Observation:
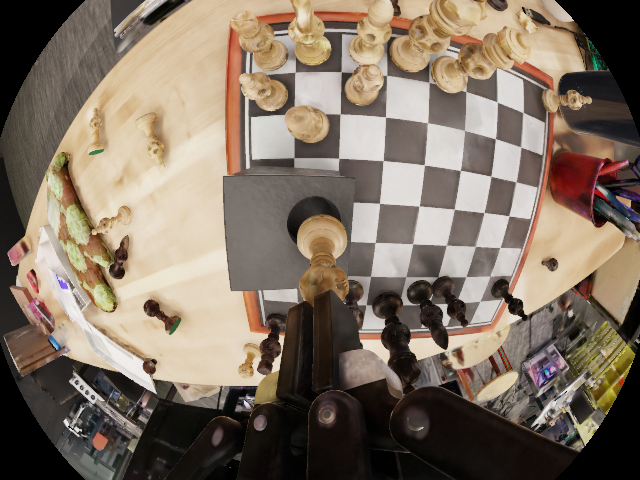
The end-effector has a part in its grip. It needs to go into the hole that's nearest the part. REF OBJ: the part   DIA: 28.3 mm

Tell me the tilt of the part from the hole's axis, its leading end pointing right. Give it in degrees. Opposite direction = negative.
13.1

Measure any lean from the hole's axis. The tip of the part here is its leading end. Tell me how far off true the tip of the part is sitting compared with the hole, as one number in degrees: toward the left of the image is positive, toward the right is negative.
-13.1°

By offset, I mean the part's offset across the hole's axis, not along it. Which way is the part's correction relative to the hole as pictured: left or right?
Left

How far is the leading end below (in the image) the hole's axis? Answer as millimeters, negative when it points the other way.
5.2

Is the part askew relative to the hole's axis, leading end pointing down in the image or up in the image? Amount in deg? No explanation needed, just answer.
Up, 13.8 degrees

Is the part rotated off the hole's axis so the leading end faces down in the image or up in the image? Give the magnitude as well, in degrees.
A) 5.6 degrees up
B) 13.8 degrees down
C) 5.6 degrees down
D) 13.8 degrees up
D

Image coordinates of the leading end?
(321, 235)

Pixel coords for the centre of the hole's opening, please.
(314, 223)

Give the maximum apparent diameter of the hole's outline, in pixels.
55 px

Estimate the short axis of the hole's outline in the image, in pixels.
52 px

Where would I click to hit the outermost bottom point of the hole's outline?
(314, 250)

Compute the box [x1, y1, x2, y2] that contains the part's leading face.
[297, 213, 345, 255]

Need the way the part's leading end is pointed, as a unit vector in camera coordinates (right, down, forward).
[0.00, -0.52, 0.86]

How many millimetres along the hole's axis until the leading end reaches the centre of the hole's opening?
9.1 mm

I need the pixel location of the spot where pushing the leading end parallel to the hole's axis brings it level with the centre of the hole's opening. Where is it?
(318, 231)

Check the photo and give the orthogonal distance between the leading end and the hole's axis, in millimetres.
5.7 mm
